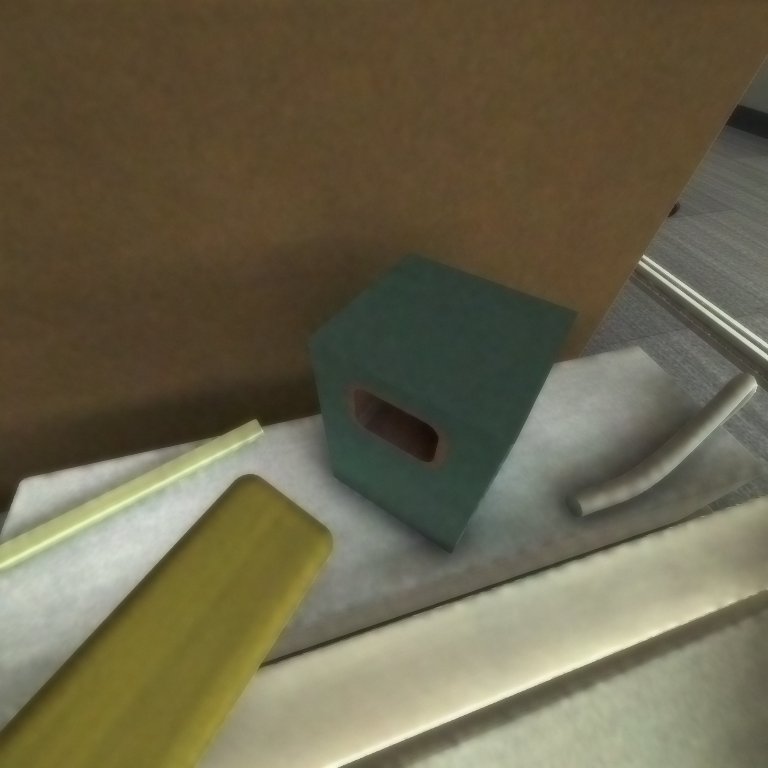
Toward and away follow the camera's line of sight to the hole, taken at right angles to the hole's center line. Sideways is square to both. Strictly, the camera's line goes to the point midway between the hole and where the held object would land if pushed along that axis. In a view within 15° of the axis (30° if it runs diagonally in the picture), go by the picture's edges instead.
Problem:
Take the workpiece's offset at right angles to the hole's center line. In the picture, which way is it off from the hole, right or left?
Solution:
left
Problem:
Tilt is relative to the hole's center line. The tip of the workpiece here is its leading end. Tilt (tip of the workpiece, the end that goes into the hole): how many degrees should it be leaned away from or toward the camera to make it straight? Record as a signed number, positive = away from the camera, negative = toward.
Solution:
-3.7°
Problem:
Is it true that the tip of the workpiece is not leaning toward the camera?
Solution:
Yes
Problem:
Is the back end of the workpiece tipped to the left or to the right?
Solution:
right
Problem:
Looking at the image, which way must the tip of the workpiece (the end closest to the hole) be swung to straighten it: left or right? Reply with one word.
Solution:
right
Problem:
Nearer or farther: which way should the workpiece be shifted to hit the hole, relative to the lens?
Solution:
Farther
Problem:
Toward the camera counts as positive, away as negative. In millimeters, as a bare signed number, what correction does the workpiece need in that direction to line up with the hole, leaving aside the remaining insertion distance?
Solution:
-11
